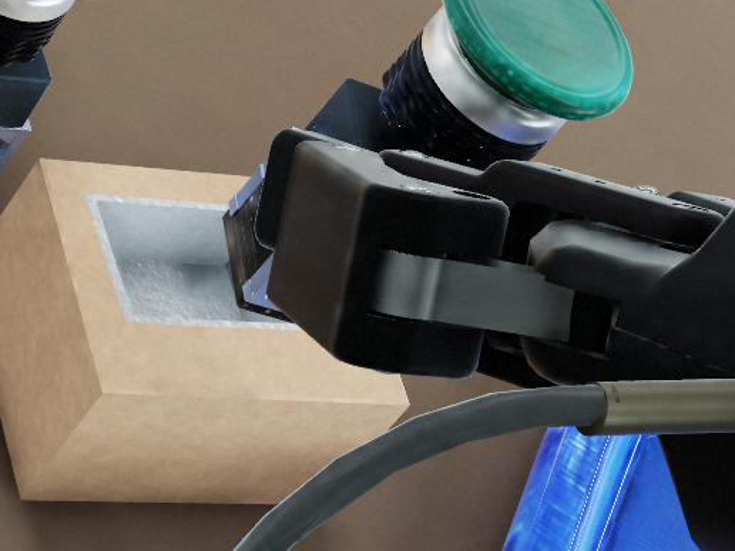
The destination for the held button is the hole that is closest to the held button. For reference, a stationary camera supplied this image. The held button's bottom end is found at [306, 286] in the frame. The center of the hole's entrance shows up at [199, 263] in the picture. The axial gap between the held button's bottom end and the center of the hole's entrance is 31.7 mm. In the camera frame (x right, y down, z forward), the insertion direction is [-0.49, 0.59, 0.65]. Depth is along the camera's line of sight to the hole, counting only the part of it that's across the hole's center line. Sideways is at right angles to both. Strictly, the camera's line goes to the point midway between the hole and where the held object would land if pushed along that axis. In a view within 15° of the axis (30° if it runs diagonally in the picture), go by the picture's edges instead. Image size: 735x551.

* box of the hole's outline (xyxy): [96, 200, 301, 325]
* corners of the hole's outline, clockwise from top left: [96, 200], [266, 213], [301, 325], [128, 315]
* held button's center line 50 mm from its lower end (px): [454, 119]
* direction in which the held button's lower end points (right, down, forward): [-0.55, 0.60, 0.58]
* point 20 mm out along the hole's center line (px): [244, 204]
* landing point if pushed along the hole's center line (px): [231, 379]
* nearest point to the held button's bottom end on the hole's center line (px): [272, 168]

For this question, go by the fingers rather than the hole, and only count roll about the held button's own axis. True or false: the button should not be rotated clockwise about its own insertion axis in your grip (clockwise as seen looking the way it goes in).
True

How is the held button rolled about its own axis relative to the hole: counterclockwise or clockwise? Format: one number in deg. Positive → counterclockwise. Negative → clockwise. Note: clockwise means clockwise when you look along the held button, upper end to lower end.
-11.4

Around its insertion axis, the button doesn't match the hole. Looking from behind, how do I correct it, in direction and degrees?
Counter-clockwise by 11.4°

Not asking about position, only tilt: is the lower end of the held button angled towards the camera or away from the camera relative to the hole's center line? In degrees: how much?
towards, 4.7 deg

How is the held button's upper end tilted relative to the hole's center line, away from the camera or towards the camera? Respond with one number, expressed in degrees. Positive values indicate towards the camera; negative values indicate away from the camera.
-4.7

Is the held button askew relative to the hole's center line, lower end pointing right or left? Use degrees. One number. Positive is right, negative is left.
-2.1

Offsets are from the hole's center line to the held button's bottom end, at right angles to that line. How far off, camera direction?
20.1 mm too close to the camera.

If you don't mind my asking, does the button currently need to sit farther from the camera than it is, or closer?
farther
